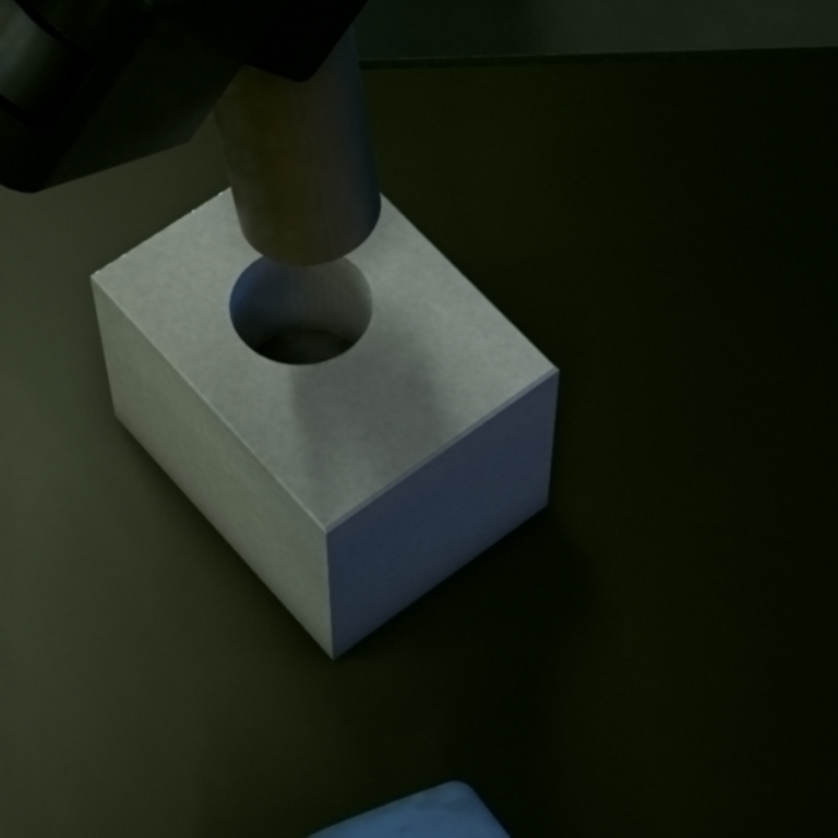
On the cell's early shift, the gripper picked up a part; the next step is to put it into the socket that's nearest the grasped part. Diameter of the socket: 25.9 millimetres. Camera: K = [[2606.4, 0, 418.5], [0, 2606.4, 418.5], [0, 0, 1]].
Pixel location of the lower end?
(309, 210)
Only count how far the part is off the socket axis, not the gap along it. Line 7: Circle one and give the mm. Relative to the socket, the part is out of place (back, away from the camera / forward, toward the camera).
Forward, toward the camera, 1.5 mm
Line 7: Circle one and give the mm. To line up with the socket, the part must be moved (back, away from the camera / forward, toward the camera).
Back, away from the camera, 1.5 mm
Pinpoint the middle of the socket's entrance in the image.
(301, 304)
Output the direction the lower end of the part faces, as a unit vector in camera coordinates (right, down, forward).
[0.09, 0.58, 0.81]
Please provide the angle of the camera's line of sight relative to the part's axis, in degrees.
41 deg
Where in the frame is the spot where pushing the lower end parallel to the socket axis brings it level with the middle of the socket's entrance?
(315, 310)
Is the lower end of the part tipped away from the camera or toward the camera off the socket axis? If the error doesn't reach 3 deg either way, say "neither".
Toward
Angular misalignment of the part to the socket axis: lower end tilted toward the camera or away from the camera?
Toward
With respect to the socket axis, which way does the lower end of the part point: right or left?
Right
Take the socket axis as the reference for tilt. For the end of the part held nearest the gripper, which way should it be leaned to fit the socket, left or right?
right
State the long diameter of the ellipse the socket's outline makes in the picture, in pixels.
144 px
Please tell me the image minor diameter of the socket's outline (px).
118 px
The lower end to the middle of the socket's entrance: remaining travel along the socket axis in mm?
30.4 mm
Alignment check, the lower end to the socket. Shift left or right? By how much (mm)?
Left, 2.5 mm
